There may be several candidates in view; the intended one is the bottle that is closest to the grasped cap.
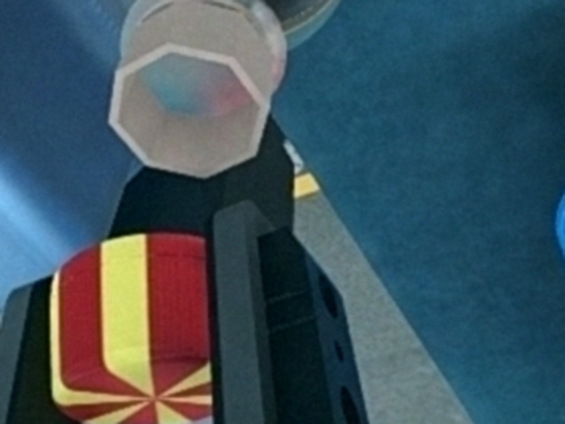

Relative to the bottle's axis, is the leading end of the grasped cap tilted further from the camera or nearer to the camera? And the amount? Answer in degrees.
Nearer, 12°
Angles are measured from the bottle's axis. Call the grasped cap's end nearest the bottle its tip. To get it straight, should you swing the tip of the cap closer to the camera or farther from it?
farther
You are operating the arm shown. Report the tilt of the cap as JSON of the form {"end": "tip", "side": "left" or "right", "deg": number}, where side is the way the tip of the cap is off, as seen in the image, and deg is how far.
{"end": "tip", "side": "left", "deg": 14}
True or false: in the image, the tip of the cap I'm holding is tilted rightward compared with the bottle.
False
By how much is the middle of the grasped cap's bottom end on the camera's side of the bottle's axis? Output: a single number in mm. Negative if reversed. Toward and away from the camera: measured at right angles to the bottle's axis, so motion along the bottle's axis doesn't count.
-27.0
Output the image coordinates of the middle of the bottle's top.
[187, 114]
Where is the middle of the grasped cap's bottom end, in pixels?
[151, 283]
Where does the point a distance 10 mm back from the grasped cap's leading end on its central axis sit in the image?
[153, 344]
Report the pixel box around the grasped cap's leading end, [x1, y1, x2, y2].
[52, 232, 246, 325]
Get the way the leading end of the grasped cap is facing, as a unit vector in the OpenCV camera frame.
[-0.10, -0.70, 0.71]
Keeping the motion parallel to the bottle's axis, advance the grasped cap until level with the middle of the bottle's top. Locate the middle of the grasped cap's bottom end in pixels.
[163, 234]
